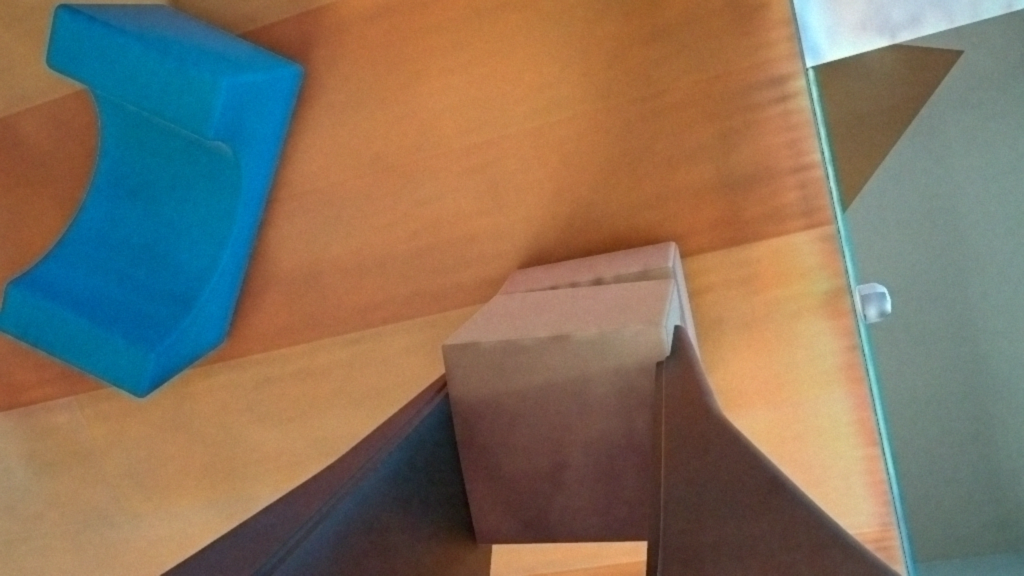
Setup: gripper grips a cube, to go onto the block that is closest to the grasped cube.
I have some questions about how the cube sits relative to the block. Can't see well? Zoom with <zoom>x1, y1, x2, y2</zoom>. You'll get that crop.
<zoom>390, 146, 820, 576</zoom>
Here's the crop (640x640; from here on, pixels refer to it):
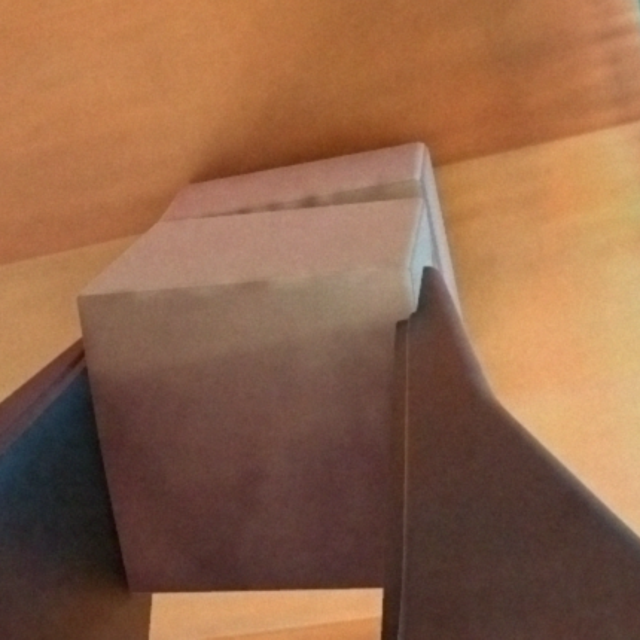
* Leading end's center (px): (302, 338)
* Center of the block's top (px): (311, 322)
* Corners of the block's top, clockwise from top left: (149, 223), (423, 174), (474, 422), (210, 455)
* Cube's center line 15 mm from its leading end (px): (282, 385)
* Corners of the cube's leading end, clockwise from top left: (153, 221), (425, 195), (453, 457), (190, 469)
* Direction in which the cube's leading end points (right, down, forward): [0.22, -0.21, 0.95]
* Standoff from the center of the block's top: 4.1 mm
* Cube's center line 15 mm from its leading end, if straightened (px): (284, 399)
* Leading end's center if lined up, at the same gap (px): (307, 337)
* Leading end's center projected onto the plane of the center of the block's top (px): (306, 324)
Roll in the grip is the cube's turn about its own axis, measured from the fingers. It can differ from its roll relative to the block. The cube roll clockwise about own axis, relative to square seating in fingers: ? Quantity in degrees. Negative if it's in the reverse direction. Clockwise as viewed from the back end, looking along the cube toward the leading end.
5
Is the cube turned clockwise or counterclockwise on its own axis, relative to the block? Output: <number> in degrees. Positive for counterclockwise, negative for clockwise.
-5
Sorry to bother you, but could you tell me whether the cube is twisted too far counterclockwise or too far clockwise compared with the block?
Clockwise
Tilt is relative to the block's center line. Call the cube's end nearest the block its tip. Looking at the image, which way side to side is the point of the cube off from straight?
Right
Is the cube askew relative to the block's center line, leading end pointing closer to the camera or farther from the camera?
Farther
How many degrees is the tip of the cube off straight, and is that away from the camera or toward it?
5°, away from the camera
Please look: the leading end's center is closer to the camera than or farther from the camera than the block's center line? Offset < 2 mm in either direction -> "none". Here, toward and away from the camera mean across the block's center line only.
none
